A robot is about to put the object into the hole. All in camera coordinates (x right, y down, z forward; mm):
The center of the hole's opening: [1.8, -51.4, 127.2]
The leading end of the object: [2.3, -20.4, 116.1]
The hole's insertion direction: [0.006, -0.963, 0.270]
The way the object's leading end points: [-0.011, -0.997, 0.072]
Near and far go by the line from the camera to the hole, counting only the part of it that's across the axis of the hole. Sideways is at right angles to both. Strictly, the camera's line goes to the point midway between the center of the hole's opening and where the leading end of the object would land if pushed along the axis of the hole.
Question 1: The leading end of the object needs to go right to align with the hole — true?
no
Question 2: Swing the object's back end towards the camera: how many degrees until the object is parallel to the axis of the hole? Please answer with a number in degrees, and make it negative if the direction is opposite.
11.5
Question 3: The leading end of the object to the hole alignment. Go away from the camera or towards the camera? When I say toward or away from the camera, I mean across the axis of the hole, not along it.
away
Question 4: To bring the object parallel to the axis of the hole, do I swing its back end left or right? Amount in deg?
0.8 degrees left
